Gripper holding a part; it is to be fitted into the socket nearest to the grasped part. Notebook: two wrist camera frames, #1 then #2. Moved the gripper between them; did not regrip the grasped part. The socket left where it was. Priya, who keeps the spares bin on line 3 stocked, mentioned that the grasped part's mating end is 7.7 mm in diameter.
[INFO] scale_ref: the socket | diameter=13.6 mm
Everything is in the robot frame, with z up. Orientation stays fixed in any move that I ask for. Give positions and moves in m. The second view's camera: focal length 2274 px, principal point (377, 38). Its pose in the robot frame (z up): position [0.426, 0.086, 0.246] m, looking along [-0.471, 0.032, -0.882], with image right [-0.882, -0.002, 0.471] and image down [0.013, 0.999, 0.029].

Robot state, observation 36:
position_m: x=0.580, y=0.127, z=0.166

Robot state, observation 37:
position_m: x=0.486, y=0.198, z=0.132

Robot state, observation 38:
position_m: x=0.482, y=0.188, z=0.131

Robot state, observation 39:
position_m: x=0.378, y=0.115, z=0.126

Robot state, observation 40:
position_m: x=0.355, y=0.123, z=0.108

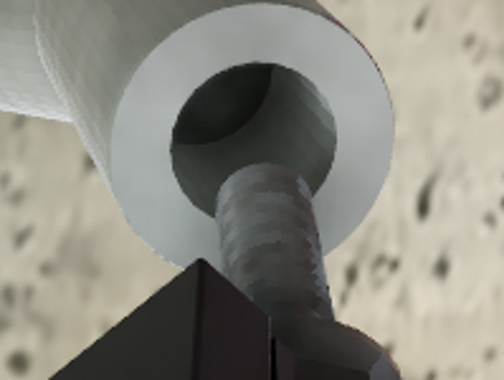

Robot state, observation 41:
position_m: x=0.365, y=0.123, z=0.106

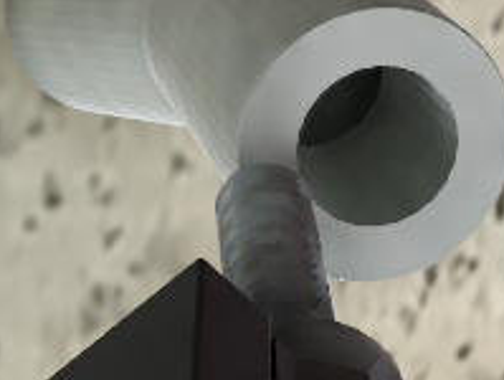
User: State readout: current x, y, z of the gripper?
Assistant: x=0.365, y=0.123, z=0.106
